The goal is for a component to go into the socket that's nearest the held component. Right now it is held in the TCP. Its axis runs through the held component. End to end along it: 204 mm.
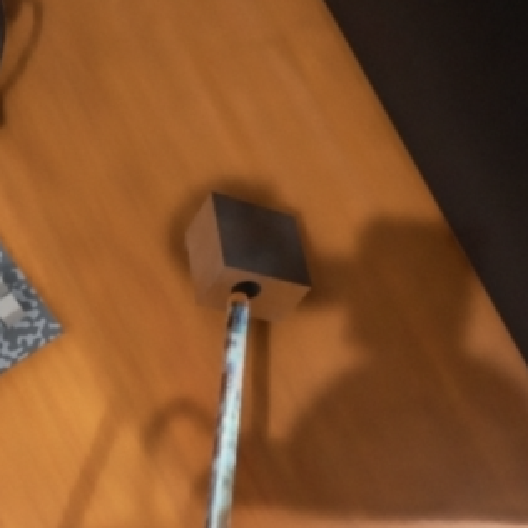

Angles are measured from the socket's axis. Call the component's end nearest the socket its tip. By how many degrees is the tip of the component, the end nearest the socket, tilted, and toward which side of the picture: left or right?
10° to the right
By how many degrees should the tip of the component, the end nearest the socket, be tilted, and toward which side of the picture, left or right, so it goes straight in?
10° to the left
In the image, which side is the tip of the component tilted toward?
Right
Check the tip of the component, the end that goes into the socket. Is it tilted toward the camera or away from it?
Toward the camera
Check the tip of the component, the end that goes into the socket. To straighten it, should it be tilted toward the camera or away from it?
Away from it
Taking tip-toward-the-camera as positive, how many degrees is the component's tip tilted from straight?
2 degrees
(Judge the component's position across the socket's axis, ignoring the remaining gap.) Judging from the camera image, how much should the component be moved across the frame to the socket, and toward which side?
2.8 mm toward the right
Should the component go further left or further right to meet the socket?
right
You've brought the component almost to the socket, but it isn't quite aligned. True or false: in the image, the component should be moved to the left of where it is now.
False
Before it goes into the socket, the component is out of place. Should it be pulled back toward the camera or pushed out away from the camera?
Pushed out
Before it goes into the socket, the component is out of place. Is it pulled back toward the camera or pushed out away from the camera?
Pulled back
